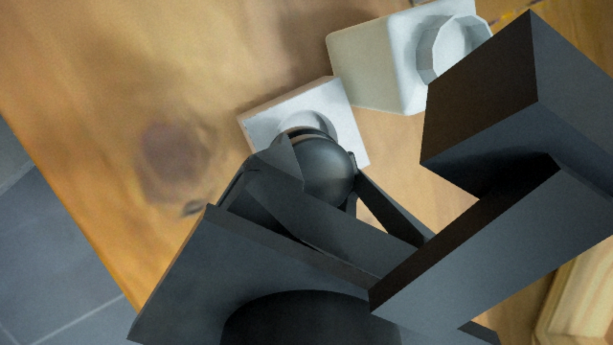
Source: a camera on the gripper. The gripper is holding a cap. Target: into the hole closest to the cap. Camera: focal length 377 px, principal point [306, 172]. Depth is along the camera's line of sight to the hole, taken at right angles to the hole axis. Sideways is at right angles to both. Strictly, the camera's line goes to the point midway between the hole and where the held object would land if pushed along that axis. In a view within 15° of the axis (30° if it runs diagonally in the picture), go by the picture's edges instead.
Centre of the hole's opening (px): [306, 144]
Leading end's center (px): [302, 162]
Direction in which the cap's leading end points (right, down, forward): [-0.22, -0.30, 0.93]
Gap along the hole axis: 29.5 mm
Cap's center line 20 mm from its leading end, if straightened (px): [313, 170]
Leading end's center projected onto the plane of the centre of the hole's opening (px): [288, 152]
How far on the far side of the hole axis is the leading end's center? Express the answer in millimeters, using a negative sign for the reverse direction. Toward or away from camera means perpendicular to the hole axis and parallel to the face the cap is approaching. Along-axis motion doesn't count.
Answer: -7.8
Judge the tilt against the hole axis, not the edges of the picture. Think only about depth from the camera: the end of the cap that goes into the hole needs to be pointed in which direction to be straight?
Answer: Toward the camera
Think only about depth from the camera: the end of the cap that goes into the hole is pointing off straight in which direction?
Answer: Away from the camera
